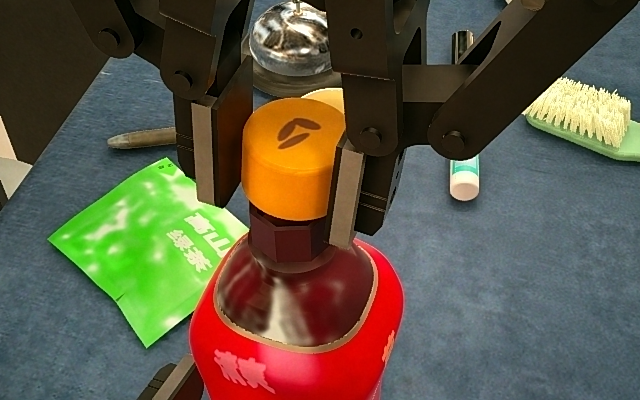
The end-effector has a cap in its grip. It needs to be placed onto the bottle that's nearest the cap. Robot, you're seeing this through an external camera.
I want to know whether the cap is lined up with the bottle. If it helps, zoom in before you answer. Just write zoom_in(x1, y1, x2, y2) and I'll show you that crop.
zoom_in(200, 100, 380, 280)
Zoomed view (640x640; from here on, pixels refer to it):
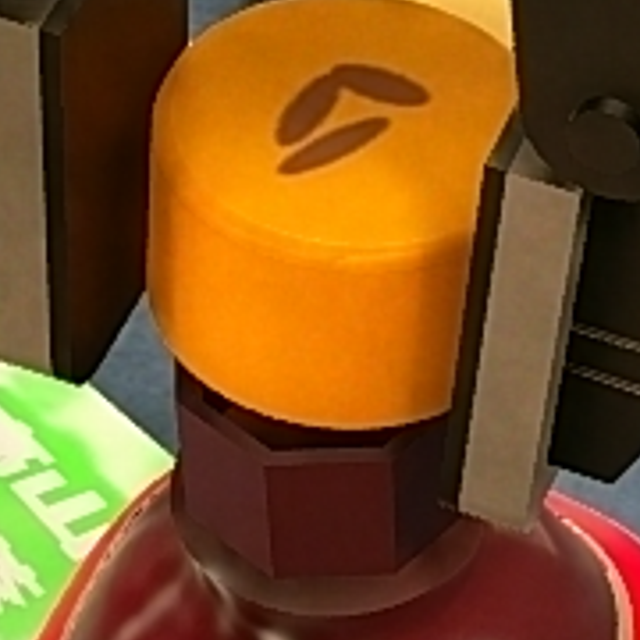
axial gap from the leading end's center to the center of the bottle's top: 4.6 mm
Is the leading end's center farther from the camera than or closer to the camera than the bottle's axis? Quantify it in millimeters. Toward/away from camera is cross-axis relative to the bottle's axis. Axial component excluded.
2.1 mm farther
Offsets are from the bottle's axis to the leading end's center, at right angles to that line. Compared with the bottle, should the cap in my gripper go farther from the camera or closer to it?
It should go closer to the camera.
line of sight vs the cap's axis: 45 deg
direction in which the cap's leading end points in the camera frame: [-0.07, 0.69, 0.72]
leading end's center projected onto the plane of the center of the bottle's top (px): (345,326)
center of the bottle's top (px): (325,347)
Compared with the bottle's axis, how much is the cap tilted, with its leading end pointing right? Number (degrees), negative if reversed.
-5
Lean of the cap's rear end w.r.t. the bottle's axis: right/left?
right
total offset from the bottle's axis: 2.7 mm
